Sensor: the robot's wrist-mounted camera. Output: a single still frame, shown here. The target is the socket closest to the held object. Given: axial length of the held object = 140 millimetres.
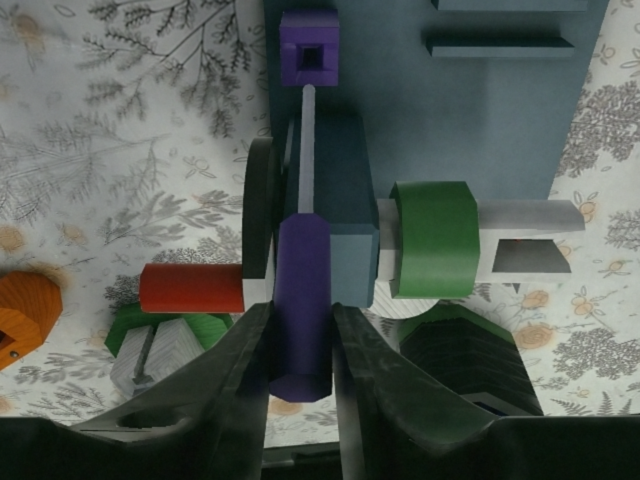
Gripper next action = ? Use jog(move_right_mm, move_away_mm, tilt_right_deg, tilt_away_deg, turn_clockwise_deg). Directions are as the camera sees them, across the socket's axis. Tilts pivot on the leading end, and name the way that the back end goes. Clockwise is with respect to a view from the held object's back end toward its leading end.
jog(-0.7, -8.5, -1, -12, 0)
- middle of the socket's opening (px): [309, 57]
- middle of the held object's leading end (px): [309, 87]
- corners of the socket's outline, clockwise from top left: [296, 44], [322, 44], [322, 70], [297, 69]
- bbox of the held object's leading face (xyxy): [303, 82, 314, 92]
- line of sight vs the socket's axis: 17°
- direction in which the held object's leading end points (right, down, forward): [0.00, -0.74, 0.67]
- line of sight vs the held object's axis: 31°
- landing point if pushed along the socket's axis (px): [309, 76]
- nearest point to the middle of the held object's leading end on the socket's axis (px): [308, 67]
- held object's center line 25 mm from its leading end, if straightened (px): [307, 109]
